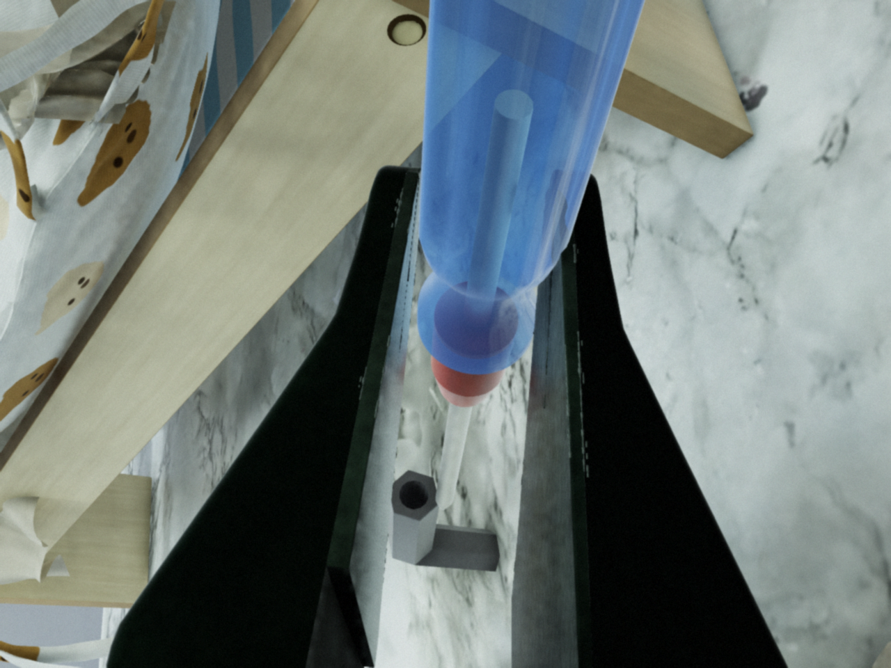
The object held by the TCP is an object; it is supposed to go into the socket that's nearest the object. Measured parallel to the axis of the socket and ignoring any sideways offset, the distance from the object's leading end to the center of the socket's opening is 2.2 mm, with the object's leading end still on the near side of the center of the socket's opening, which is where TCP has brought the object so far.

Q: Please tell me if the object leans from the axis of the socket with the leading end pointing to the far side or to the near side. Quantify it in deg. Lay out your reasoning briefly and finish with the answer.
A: If it were straight, the object would be seen about 17° from end-on
It's seen about 17° from end-on
Its back end leans 17 - 17 = 0°
=> 0°
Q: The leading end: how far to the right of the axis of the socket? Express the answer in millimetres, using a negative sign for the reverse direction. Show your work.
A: Leading end at (442, 507), socket at (413, 494)
Gap along the axis ≈ 2.2 mm
Pushed straight in, it lands at (442, 510)
Its miss has a component of 30.3 px right
Scale that way ≈ 3.61 px/mm
Offset = 30.3 / 3.61 = 8.4 mm
=> 8.4
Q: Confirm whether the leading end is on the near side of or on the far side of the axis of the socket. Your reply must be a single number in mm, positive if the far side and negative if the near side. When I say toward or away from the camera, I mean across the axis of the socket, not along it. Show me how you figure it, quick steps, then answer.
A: Leading end at (442, 507), socket at (413, 494)
Gap along the axis ≈ 2.2 mm
Pushed straight in, it lands at (442, 510)
Its miss has a component of 11.5 px to the near side
Scale that way ≈ 3.5 px/mm
Offset = 11.5 / 3.5 = 3.3 mm
=> -3.3
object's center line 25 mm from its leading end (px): (447, 478)
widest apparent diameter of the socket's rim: 29 px
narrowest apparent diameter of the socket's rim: 28 px
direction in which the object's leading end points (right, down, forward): [-0.05, 0.46, 0.89]
